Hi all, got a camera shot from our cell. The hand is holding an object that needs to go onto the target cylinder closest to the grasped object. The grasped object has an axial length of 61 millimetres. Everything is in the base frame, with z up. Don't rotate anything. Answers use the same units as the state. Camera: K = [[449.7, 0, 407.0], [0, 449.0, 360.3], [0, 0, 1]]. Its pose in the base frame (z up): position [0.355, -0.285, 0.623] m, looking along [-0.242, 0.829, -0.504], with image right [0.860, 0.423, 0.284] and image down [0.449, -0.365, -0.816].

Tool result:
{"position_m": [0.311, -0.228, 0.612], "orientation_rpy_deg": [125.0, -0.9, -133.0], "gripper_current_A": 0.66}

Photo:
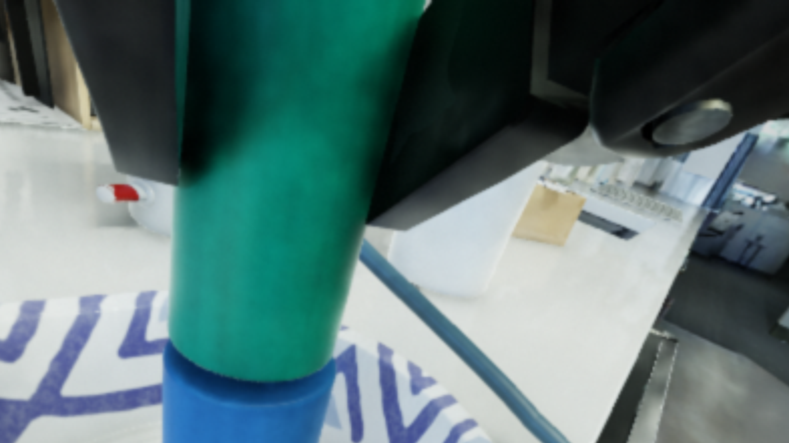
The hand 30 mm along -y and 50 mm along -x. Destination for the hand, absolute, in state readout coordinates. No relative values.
[0.261, -0.258, 0.612]
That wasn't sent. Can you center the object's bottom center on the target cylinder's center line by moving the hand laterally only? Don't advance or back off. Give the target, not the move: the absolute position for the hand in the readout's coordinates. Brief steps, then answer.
Now at [0.311, -0.228, 0.612]
Move by [0.002, -0.002, 0.000]
x: 0.311 + 0.002 = 0.313
y: -0.228 - 0.002 = -0.230
z: 0.612 + 0.000 = 0.612
Final answer: [0.313, -0.230, 0.612]
